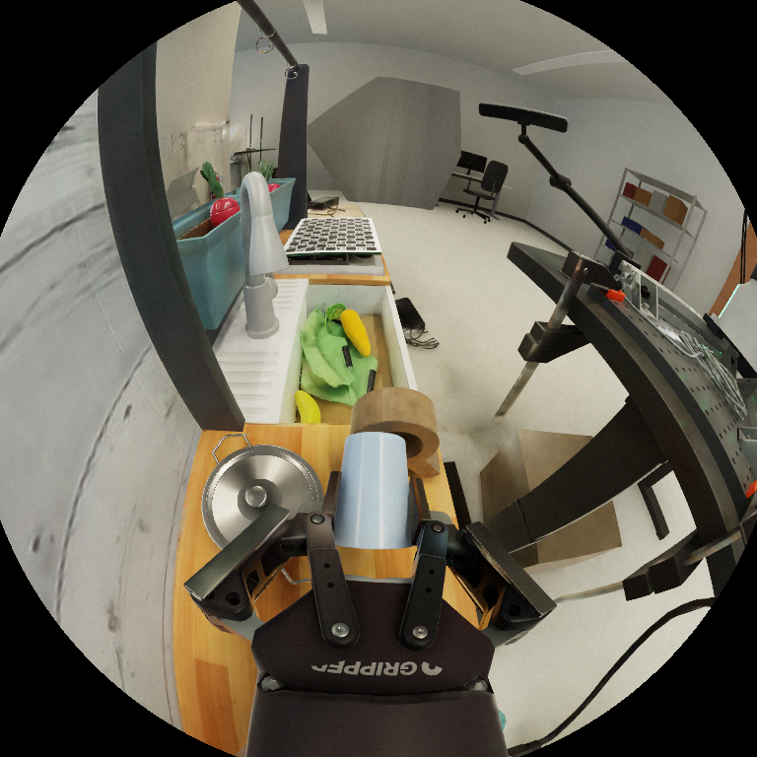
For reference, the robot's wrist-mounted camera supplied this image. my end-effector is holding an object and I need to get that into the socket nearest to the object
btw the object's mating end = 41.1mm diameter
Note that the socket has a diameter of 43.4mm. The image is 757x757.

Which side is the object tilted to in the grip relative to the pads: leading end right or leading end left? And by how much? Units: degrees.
3° left

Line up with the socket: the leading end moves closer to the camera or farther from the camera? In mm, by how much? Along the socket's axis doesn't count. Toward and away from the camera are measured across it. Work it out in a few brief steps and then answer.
Leading end at [375, 440], socket at [394, 447]
Gap along the axis ≈ 11.4 mm
Pushed straight in, it lands at [375, 425]
Its miss has a component of 21.6 px closer to the camera
Scale that way ≈ 0.76 px/mm
Offset = 21.6 / 0.76 = 28.4 mm
So: 28.4 mm farther

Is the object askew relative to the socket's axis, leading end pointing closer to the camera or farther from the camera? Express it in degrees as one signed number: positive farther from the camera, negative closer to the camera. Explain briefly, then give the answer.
If it were straight, the object would be seen about 58° from end-on
It's seen about 74° from end-on
Its rear end leans 74 - 58 = 16° farther from the camera, so its leading end points closer to the camera
So: -16

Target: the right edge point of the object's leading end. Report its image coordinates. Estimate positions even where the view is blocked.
[405, 440]

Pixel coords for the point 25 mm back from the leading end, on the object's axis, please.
[374, 479]

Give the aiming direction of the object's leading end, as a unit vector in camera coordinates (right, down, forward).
[0.02, -0.87, 0.49]

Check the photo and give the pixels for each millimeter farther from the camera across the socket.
0.7

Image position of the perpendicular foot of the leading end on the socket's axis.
[394, 461]

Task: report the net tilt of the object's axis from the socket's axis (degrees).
15
